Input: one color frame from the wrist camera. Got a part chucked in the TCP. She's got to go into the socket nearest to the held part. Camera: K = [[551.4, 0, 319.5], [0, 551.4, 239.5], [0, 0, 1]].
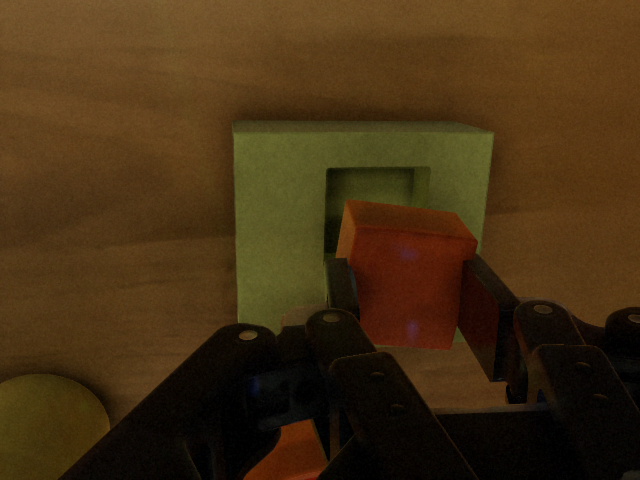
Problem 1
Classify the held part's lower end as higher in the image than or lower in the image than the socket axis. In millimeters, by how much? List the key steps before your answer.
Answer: Leading end at (391, 256), socket at (376, 218)
Gap along the axis ≈ 16.7 mm
Pushed straight in, it lands at (378, 241)
Its miss has a component of 22.6 px toward the bottom of the picture
Scale that way ≈ 2.63 px/mm
Offset = 22.6 / 2.63 = 8.6 mm
Final answer: lower, 8.6 mm
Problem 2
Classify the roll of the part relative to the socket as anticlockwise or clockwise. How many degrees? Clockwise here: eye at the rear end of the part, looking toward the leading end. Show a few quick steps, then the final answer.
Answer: Across its leading end, its midline runs from (336, 249) to (444, 262)
Matched to the socket, that would run from (335, 255) to (445, 256)
So it's rolled about 7° clockwise
Final answer: clockwise, 7 degrees
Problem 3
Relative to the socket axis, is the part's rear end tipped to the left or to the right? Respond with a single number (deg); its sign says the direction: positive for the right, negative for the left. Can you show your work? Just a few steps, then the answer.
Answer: Leading end at (391, 256)
20 mm back along its center line: (401, 280)
If it were straight, that would be at (409, 278)
The difference has a component of 7.7 px to the left
At about 3.17 px/mm, that's 7.7 / 3.17 = 2.4 mm
Its rear end leans asin(2.4 / 20) = 7° that way, so its leading end points to the right
Final answer: -7
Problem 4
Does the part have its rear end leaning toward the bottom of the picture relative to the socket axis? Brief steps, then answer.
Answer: Leading end at (391, 256)
20 mm back along its center line: (401, 280)
If it were straight, that would be at (409, 278)
The difference has a component of 2.1 px toward the bottom of the picture
At about 3.05 px/mm, that's 2.1 / 3.05 = 0.7 mm
Its rear end leans asin(0.7 / 20) = 2° that way, so its leading end points toward the top of the picture
Final answer: yes
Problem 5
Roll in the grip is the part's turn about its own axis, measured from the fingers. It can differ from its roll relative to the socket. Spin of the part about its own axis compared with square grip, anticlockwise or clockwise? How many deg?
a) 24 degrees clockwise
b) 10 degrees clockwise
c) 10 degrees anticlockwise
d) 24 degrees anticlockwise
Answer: b
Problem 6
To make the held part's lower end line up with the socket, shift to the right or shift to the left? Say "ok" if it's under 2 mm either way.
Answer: ok
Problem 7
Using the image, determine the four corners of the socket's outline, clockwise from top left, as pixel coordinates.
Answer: (325, 167), (431, 166), (422, 265), (323, 269)
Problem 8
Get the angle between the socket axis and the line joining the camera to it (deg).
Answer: 22 degrees
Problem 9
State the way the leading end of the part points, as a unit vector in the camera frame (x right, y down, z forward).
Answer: [-0.04, -0.35, 0.94]
